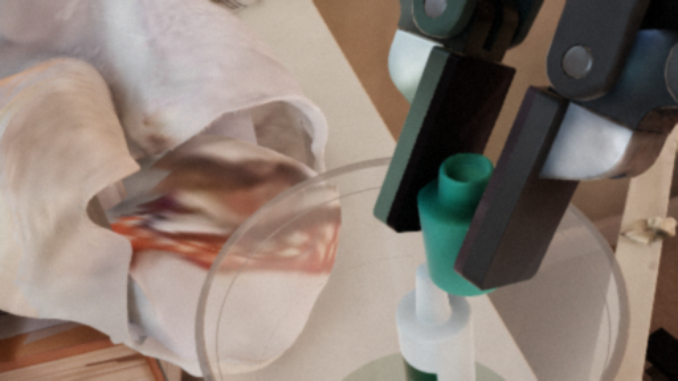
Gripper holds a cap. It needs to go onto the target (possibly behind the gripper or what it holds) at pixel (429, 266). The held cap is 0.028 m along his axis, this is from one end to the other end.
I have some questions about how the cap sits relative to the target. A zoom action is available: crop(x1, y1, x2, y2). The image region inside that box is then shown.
crop(390, 160, 580, 350)
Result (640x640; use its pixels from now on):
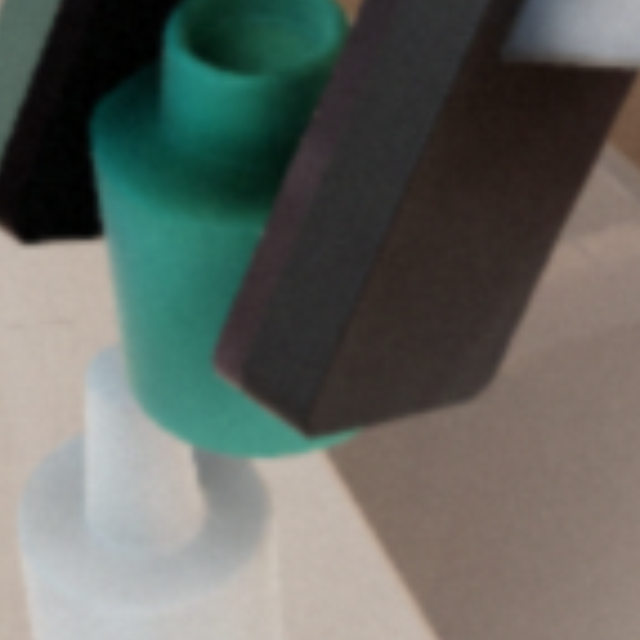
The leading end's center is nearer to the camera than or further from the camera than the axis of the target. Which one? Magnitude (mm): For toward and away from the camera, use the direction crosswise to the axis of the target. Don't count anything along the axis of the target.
3 mm nearer
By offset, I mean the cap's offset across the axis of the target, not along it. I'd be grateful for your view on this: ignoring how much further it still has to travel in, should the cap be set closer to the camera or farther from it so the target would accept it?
farther
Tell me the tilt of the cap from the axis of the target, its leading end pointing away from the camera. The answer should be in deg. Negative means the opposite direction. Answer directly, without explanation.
0
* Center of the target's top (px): (129, 357)
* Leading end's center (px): (268, 360)
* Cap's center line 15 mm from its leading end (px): (261, 187)
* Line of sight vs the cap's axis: 43°
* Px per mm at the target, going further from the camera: 10.9
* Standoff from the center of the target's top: 3 mm
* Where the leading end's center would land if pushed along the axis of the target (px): (268, 391)
